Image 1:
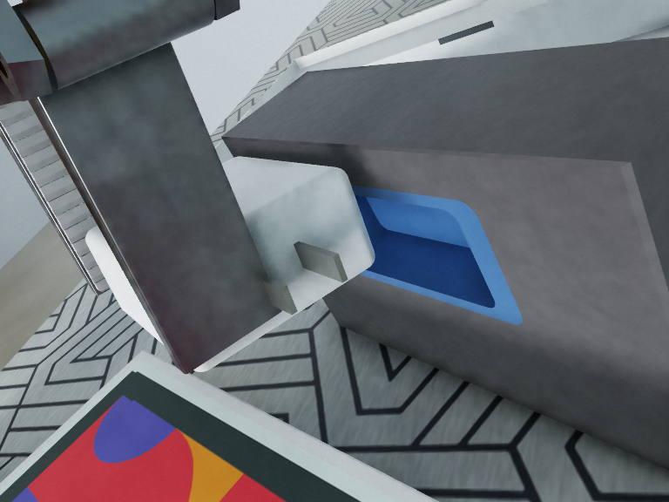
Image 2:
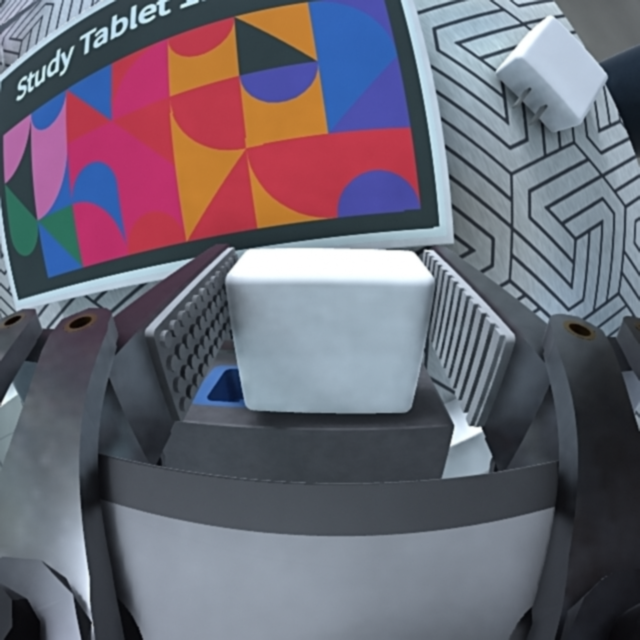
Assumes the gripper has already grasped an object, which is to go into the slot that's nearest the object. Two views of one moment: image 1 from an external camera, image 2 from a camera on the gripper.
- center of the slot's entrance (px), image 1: [389, 242]
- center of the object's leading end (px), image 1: [304, 202]
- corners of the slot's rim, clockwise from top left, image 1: [299, 186], [452, 211], [499, 311], [344, 263]
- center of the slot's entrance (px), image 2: [283, 385]
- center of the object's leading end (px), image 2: [328, 391]
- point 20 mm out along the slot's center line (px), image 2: [280, 341]
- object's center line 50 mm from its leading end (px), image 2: [330, 260]
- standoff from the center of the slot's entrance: 6 mm
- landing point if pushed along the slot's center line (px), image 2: [328, 405]
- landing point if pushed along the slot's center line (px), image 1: [320, 188]
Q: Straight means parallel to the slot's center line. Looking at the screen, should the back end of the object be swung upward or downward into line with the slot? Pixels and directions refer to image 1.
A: downward
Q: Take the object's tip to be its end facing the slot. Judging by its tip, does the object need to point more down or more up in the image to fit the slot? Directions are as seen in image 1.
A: up
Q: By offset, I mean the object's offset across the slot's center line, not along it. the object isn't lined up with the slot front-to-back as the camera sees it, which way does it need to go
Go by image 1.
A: forward, toward the camera
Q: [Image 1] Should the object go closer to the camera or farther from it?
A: Closer
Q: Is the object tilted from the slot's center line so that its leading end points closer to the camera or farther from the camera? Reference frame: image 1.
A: farther
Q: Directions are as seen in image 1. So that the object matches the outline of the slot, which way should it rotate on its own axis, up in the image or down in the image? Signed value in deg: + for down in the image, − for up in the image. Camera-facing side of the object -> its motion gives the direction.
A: 1
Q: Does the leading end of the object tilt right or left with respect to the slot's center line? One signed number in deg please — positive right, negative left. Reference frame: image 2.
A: -1
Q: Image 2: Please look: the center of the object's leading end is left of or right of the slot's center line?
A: right
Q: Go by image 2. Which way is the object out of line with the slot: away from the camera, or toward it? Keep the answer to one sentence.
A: It is out of line toward the camera.
